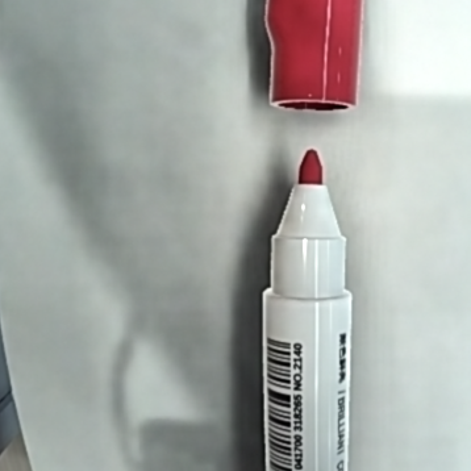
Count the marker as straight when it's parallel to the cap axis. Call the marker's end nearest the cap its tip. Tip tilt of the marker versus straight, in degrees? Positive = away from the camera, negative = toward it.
+4°
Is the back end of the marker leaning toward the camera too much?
Yes
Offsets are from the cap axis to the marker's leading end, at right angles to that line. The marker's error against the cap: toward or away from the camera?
Toward
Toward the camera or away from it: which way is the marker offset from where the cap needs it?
Toward
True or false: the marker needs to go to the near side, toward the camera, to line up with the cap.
False
